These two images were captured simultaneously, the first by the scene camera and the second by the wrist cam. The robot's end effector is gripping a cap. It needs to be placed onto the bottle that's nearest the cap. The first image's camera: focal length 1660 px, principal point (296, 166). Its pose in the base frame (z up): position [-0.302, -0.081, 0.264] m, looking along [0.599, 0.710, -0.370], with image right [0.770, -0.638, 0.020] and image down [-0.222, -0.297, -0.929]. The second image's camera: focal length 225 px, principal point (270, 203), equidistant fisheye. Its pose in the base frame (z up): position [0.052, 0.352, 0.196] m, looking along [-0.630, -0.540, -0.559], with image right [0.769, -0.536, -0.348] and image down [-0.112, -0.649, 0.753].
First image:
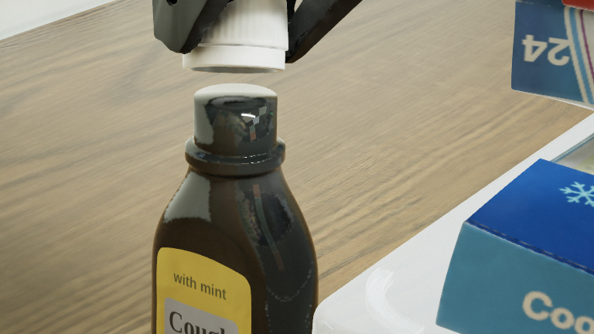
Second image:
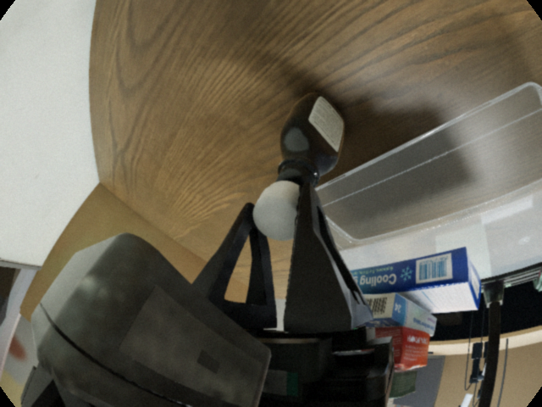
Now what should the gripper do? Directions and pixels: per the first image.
Tilt the cap's tail end 23° closer to the camera, pivoting on its leading end. Shift the cap 0.6 mm right and 0.8 mm farther from the camera. Then guide it straight on.
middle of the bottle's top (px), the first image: (235, 96)
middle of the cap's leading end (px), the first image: (233, 70)
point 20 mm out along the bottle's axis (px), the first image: (236, 29)
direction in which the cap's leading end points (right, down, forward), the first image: [-0.03, 1.00, -0.02]
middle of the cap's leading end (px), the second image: (286, 202)
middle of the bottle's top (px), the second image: (291, 191)
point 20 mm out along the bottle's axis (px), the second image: (281, 216)
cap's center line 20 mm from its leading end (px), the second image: (278, 219)
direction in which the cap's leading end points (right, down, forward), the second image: [0.28, -0.48, 0.83]
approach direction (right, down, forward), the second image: [0.35, -0.75, 0.56]
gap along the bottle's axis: 8.2 mm
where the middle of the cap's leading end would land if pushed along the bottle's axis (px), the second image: (290, 192)
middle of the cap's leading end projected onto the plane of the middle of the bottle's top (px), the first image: (233, 97)

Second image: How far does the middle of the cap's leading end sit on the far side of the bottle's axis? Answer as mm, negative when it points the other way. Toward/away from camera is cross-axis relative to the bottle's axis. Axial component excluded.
0.8

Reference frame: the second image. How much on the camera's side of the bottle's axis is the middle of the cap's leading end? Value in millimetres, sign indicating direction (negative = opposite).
-0.8
